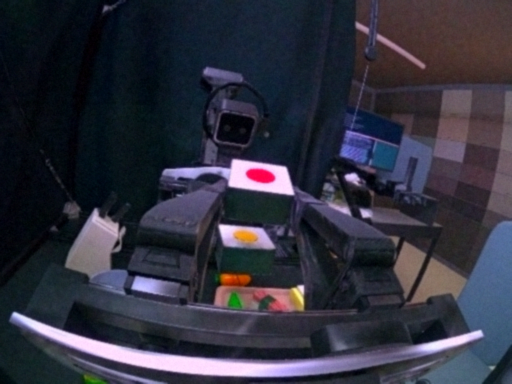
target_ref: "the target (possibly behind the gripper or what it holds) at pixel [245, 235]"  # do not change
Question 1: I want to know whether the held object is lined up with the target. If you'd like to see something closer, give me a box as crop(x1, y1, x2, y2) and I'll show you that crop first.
crop(170, 130, 340, 300)
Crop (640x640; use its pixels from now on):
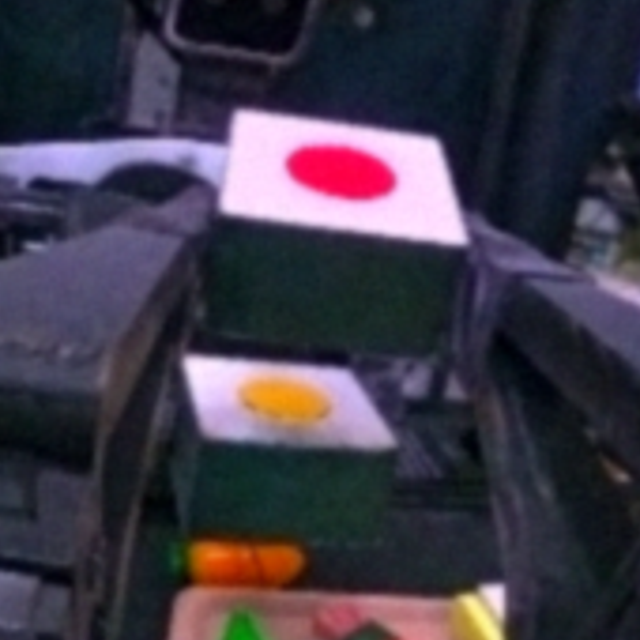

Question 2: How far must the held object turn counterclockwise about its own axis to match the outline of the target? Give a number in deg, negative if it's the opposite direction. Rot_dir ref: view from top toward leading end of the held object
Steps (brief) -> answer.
Across its leading end, its midline runs from (211, 268) to (425, 295)
Matched to the target, that would run from (211, 278) to (422, 285)
So it's rolled about 10° clockwise
Answer: 10

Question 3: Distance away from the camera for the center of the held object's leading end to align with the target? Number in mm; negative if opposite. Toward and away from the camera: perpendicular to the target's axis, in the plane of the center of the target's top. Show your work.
Leading end at (319, 282), target at (284, 397)
Gap along the axis ≈ 27.4 mm
Pushed straight on, it lands at (290, 424)
Its miss has a component of 25.2 px toward the camera
Scale that way ≈ 2.15 px/mm
Offset = 25.2 / 2.15 = 11.7 mm
Answer: 11.7

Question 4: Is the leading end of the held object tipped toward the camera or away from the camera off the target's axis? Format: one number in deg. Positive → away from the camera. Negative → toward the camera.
18

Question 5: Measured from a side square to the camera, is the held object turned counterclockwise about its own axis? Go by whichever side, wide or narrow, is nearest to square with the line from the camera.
yes
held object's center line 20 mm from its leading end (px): (339, 180)
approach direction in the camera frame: [-0.19, 0.96, 0.22]
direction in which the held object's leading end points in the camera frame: [-0.16, 0.85, 0.50]
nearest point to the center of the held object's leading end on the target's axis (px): (311, 263)
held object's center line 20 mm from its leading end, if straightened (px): (342, 169)
